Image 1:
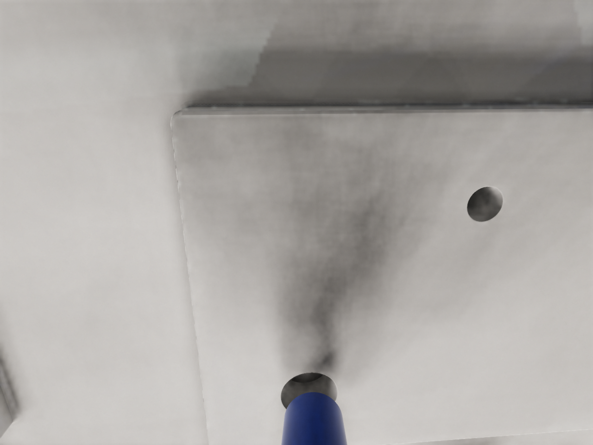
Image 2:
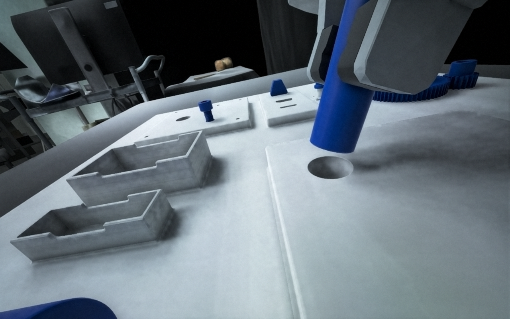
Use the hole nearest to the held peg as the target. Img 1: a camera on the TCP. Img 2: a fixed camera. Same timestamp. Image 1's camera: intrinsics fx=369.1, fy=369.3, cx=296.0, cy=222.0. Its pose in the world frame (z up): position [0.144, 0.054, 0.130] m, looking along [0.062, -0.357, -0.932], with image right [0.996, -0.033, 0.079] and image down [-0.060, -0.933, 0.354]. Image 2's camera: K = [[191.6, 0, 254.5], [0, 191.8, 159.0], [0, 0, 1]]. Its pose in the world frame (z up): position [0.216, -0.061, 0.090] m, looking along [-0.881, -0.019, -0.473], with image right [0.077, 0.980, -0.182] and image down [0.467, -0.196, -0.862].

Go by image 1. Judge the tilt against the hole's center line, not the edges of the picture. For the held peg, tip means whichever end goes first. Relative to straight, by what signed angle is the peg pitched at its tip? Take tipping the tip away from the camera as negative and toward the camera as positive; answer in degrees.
-20°
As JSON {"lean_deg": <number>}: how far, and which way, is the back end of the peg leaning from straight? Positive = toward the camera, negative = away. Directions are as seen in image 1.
{"lean_deg": 20}
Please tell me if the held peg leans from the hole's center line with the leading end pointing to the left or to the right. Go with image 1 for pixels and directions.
right
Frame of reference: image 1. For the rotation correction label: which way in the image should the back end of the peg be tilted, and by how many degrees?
Right, 4°
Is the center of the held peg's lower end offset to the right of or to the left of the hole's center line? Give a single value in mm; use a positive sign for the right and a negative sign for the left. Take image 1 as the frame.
+0.1
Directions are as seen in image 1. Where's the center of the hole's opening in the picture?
(309,395)
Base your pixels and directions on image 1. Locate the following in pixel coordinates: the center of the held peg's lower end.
(313,420)
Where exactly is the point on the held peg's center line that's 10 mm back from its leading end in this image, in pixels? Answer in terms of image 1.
(314,442)
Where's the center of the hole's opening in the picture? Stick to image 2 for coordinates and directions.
(329,166)
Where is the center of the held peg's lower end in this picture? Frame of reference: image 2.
(330,146)
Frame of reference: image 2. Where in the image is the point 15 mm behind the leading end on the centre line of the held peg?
(343,105)
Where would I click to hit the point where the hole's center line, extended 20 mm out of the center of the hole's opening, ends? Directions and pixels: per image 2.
(329,118)
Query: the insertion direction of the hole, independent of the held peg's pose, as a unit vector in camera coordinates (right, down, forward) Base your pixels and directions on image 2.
[0.18, 0.86, 0.47]
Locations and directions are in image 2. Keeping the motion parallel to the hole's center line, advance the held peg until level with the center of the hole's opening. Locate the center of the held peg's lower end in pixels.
(330,166)
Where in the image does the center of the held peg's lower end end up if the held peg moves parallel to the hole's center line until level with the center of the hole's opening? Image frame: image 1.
(309,394)
